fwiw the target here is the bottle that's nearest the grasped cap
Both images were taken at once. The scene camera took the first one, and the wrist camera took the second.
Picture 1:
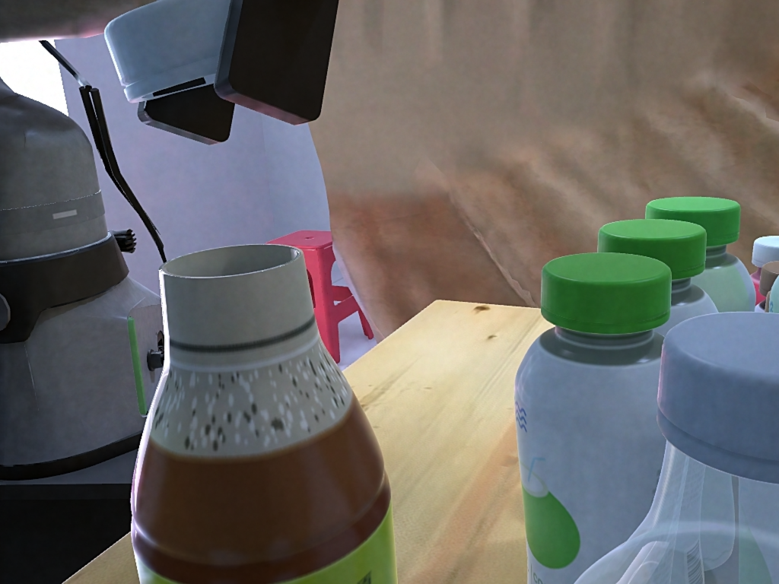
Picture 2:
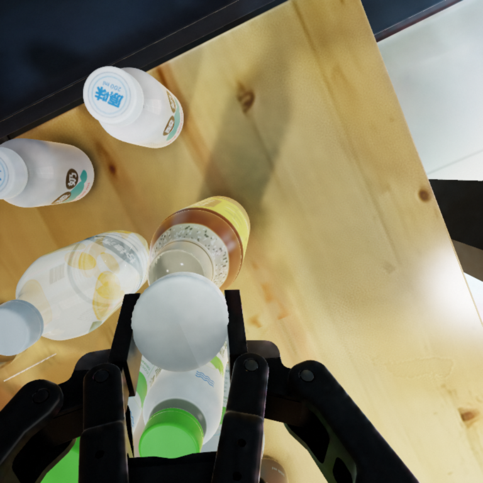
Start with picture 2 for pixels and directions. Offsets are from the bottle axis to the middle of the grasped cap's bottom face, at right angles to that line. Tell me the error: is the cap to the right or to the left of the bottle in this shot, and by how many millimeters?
To the right, 11 millimeters
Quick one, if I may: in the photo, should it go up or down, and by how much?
Up, 7 mm
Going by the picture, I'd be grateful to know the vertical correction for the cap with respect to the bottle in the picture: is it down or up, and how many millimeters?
Up, 7 mm
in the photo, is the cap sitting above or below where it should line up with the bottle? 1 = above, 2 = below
2
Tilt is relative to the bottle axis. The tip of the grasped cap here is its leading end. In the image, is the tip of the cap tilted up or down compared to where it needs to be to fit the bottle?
down
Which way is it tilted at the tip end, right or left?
left
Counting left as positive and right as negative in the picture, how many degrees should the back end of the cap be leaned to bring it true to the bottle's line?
6°
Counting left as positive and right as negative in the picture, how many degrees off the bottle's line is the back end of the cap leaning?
-6°
